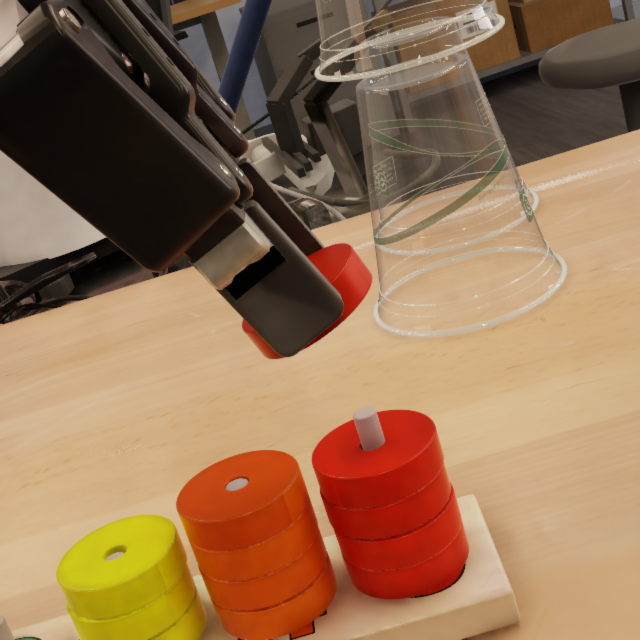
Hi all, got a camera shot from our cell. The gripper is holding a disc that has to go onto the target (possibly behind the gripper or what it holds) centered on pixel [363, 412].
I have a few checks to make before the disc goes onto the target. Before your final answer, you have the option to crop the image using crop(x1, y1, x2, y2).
crop(170, 240, 410, 480)
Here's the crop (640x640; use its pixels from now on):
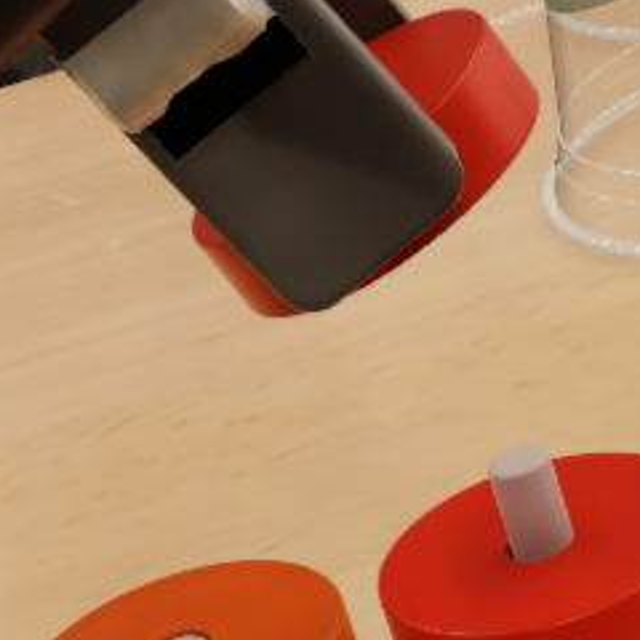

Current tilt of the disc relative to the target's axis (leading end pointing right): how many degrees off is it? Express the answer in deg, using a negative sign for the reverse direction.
19

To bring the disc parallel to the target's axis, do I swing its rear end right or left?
Right

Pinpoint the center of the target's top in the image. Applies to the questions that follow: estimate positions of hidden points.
[516, 459]

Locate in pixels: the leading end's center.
[394, 199]

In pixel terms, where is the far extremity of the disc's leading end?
[379, 143]

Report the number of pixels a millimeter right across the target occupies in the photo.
9.5

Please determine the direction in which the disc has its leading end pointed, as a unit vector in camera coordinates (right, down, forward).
[0.58, 0.75, 0.31]

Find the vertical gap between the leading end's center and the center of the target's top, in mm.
32.1 mm

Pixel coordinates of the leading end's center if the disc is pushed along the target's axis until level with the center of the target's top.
[480, 469]
